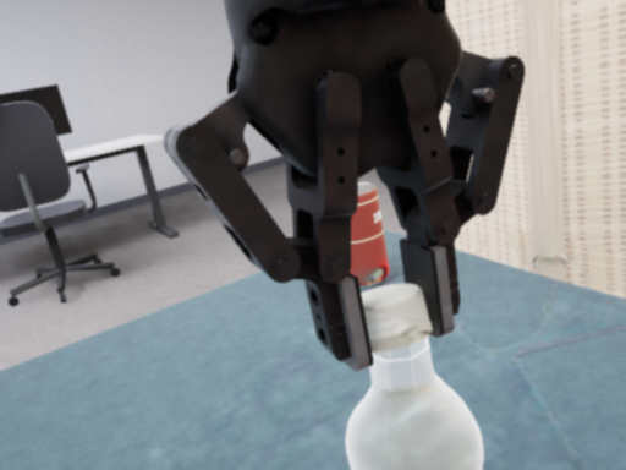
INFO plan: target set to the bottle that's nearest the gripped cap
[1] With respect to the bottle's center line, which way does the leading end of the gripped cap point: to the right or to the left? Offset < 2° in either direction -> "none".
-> Right
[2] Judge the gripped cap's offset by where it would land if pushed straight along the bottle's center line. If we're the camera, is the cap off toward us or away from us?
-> away from us
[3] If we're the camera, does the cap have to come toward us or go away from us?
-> toward us
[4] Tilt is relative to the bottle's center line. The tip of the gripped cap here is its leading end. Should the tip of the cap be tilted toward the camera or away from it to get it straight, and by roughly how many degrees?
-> Away from the camera, 9.6°
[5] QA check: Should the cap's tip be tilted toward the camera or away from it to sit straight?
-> The tip should be tilted 9.6° away from the camera.
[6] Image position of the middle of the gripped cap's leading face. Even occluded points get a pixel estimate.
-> x=392, y=335
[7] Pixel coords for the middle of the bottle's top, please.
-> x=397, y=344
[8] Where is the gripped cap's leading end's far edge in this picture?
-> x=391, y=323
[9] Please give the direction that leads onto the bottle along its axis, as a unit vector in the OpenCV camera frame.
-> [0.19, 0.94, 0.29]
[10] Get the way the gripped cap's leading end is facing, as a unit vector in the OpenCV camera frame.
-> [0.25, 0.96, 0.12]
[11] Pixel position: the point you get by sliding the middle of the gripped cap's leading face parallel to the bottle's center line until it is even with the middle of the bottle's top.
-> x=393, y=341
